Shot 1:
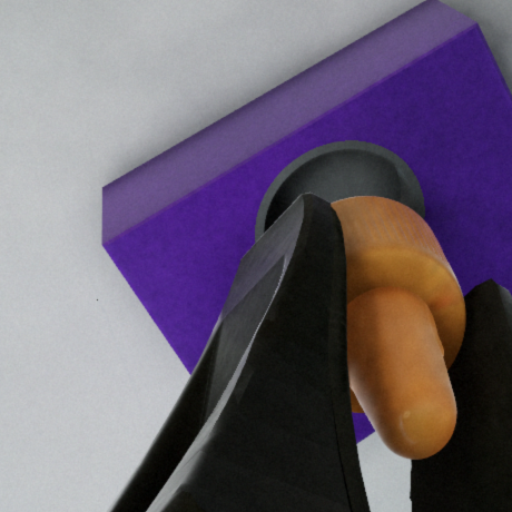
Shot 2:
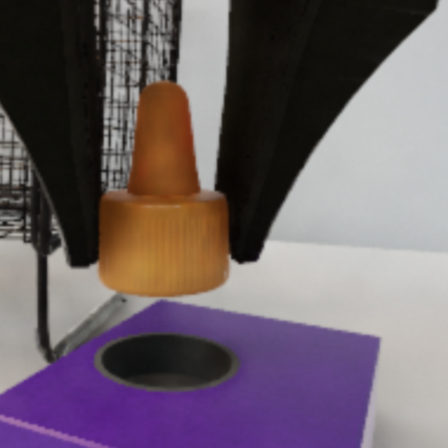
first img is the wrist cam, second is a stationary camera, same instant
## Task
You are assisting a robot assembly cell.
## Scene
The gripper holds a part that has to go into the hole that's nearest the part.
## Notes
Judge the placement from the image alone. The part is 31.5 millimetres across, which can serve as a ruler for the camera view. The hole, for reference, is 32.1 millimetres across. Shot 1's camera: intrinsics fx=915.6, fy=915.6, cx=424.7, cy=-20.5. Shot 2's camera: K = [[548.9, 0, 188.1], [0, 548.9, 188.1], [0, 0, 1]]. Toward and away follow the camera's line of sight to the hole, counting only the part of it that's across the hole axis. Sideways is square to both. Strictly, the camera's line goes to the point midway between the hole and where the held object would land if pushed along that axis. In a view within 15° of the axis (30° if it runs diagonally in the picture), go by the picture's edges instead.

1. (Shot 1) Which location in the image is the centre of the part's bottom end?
(357, 275)
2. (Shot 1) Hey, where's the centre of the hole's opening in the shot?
(342, 224)
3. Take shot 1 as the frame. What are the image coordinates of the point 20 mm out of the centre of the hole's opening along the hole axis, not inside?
(368, 269)
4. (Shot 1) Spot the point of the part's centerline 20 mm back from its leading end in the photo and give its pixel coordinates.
(382, 334)
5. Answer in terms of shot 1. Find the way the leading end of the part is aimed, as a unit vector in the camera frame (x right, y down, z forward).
[-0.27, -0.17, 0.95]
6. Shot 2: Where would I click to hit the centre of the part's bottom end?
(164, 276)
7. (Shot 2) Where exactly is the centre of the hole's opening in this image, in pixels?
(167, 358)
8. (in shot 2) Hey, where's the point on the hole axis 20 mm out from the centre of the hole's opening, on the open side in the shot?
(170, 278)
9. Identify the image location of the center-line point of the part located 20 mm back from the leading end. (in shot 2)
(163, 193)
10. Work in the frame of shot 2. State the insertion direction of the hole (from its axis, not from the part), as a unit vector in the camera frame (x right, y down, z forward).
[-0.05, 0.99, 0.09]
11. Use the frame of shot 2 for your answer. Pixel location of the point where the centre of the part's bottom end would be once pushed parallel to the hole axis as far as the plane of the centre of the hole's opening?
(160, 360)
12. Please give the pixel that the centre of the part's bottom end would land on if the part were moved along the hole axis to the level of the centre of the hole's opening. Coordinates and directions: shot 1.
(331, 227)
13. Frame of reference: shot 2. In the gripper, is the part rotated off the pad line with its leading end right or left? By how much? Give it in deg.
0 degrees
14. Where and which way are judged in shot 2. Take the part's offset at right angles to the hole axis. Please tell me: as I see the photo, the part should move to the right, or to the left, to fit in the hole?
To the right
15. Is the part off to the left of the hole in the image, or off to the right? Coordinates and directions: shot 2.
It's off to the left.
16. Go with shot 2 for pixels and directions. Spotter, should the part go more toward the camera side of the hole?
No
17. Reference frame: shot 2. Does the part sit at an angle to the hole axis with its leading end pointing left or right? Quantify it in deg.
3 degrees right
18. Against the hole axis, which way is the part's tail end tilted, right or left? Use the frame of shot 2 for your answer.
Left
